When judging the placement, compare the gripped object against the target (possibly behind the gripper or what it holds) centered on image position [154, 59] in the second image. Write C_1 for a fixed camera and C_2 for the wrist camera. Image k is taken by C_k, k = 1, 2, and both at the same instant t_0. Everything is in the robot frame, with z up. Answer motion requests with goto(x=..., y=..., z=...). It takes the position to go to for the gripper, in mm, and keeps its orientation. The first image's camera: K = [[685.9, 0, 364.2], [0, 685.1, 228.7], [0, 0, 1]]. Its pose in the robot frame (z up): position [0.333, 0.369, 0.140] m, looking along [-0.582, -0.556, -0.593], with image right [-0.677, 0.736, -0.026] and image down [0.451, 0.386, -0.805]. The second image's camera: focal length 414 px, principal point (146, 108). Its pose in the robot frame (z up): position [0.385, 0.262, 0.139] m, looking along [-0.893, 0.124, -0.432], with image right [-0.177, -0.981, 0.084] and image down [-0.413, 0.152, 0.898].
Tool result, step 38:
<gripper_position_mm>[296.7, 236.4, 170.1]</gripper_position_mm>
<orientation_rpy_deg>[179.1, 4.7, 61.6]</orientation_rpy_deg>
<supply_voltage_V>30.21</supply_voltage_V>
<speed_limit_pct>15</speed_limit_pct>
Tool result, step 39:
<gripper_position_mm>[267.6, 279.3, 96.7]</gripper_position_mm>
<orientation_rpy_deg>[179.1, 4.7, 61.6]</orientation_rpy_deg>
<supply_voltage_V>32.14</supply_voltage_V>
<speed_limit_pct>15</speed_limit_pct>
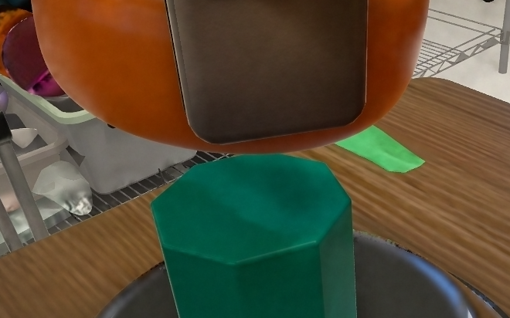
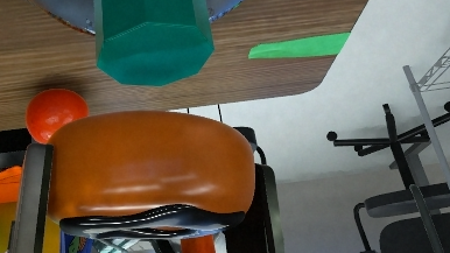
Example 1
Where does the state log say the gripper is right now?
[267.6, 279.3, 96.7]
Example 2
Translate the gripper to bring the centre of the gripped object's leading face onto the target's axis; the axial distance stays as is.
goto(x=266.2, y=275.0, z=96.7)
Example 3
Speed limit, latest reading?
15%
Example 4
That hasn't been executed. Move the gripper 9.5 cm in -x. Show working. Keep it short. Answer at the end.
Now at [267.6, 279.3, 96.7]
Move by [-95.0, 0.0, 0.0]
x: 267.6 - 95.0 = 172.6
y: 279.3 + 0.0 = 279.3
z: 96.7 + 0.0 = 96.7
Final answer: goto(x=172.6, y=279.3, z=96.7)
